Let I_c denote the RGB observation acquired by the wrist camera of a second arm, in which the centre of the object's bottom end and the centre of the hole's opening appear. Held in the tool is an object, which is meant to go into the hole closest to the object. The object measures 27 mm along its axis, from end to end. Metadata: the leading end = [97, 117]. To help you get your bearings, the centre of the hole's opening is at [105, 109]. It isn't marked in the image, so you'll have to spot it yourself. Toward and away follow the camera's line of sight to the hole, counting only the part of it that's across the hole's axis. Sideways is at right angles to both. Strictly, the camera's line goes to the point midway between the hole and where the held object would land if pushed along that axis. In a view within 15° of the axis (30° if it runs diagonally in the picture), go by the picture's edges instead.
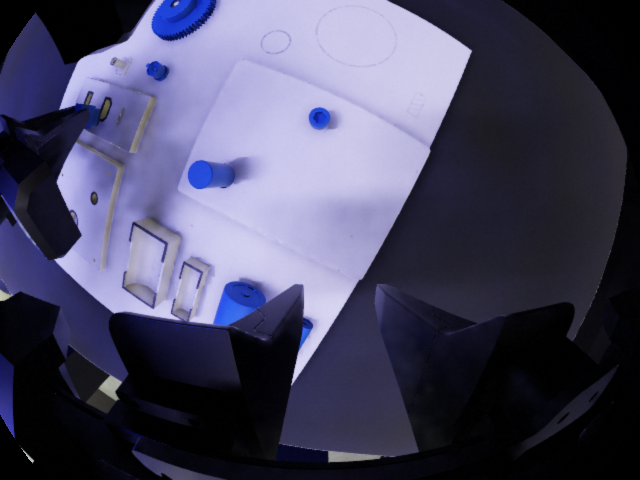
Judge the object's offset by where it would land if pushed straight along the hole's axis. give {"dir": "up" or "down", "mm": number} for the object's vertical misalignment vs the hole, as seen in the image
{"dir": "down", "mm": 8.7}
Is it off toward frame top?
No
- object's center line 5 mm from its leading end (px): [93, 117]
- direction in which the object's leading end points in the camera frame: [0.03, -0.29, 0.96]
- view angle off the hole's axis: 52°
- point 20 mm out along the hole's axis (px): [90, 106]
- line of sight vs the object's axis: 53°
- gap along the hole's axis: 0.54 cm
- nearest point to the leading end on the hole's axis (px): [101, 108]
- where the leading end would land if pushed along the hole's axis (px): [101, 118]
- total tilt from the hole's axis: 4°
